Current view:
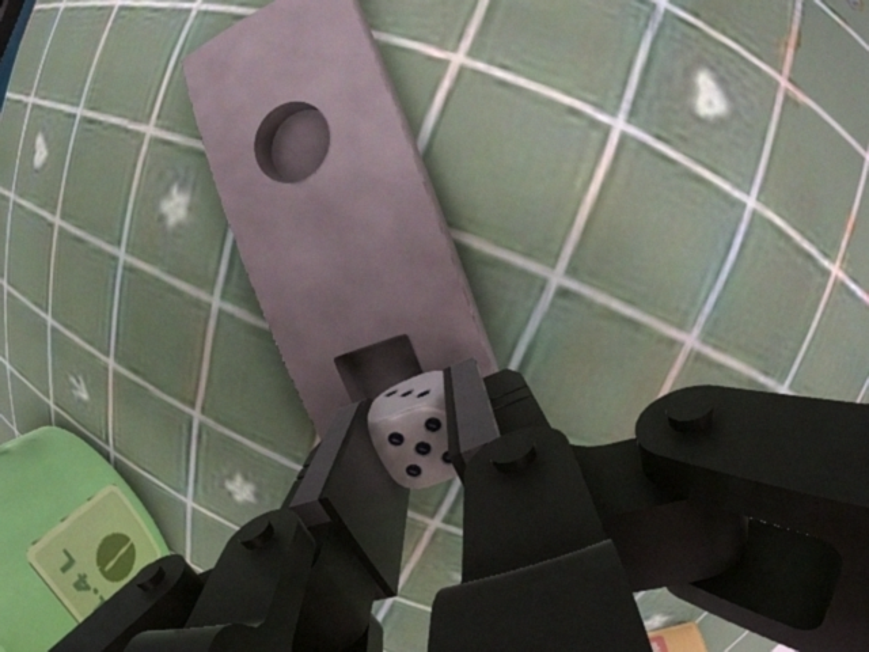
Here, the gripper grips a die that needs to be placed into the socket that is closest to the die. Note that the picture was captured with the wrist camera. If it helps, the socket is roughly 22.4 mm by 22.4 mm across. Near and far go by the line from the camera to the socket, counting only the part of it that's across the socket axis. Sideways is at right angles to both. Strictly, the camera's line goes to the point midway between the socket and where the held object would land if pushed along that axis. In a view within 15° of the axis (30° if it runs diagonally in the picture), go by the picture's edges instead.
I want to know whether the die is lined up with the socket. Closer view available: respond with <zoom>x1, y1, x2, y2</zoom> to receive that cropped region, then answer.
<zoom>220, 230, 600, 610</zoom>
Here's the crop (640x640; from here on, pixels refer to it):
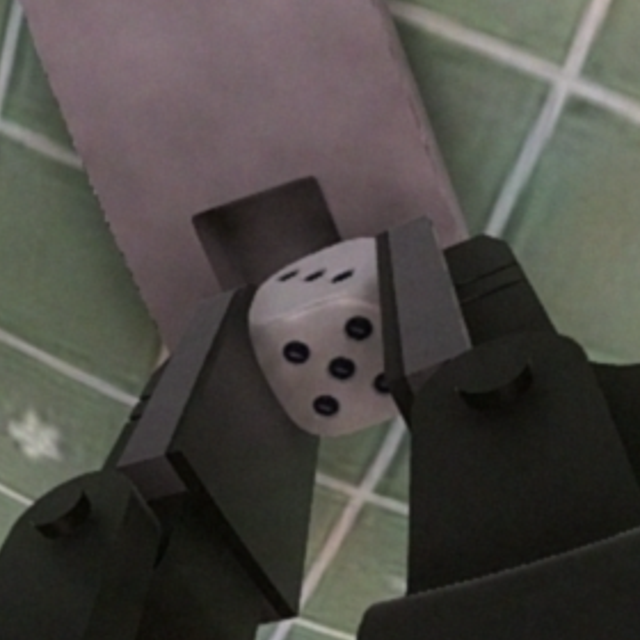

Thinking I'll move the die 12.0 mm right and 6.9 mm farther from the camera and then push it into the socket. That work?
Not yet. That move goes the wrong way. Tilt the die's tail end 5° left and 4° farther from the camera, pivoting on its leading end. Turn it 4° clockwise, as seen from its tail end. Move the die 12.0 mm left and 6.9 mm farther from the camera. Then guide it straight in.

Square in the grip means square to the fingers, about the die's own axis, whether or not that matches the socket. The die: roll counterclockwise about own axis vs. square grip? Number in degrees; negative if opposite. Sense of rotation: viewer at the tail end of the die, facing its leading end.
1

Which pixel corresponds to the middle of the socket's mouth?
(276, 258)

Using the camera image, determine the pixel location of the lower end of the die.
(346, 305)

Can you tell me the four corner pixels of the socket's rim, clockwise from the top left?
(188, 215), (315, 173), (365, 300), (242, 335)

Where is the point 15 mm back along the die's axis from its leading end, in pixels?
(342, 359)

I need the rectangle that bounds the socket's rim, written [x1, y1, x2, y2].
[188, 173, 365, 335]

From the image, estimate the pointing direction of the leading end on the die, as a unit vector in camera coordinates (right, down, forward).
[0.01, -0.23, 0.97]

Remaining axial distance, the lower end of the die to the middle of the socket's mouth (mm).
18.6 mm

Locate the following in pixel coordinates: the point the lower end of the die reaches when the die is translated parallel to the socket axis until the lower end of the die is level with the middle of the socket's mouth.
(361, 254)

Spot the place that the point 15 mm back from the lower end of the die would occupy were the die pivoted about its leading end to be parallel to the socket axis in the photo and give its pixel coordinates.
(329, 361)
